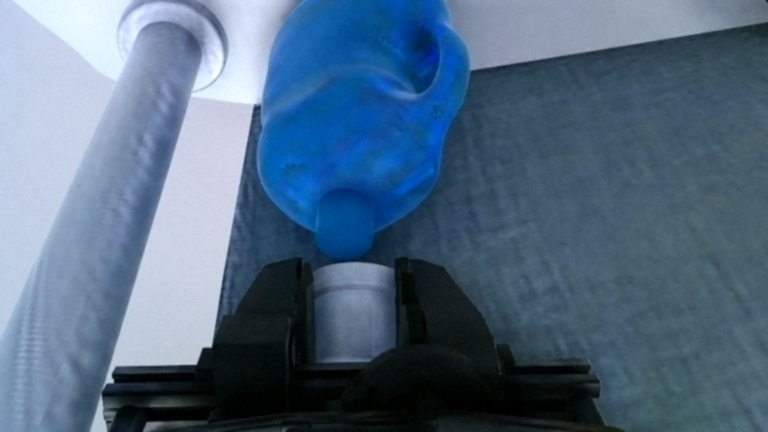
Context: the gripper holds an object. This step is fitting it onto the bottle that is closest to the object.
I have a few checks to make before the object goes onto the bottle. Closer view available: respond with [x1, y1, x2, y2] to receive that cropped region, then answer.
[250, 180, 470, 400]
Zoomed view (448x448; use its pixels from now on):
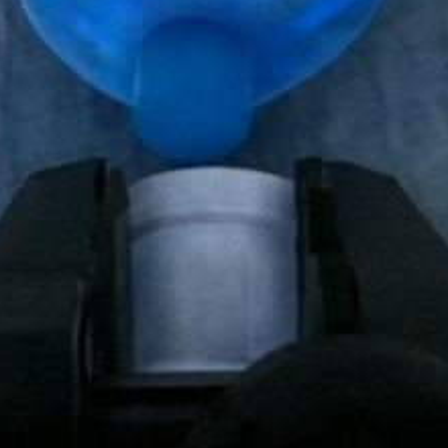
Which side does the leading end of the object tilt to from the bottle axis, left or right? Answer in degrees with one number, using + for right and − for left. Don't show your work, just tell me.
-0.8
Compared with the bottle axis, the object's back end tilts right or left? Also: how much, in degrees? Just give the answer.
Right, 0.8°
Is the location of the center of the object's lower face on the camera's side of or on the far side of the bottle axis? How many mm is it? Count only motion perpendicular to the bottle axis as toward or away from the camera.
Far side, 7.3 mm
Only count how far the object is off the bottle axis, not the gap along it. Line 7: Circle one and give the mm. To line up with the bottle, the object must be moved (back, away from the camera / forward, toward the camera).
Forward, toward the camera, 7.3 mm
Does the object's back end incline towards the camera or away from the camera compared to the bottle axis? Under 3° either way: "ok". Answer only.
Away
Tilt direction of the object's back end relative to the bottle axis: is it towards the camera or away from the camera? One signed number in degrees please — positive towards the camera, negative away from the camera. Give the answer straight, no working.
-21.0
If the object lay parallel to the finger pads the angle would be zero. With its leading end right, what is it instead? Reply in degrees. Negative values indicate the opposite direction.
0.9
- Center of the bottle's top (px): (191, 121)
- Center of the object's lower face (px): (215, 203)
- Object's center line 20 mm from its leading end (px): (214, 353)
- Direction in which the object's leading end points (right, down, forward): [-0.01, -0.90, 0.44]
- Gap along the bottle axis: 7.7 mm
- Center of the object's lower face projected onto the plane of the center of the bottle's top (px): (215, 160)
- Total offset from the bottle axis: 8.0 mm
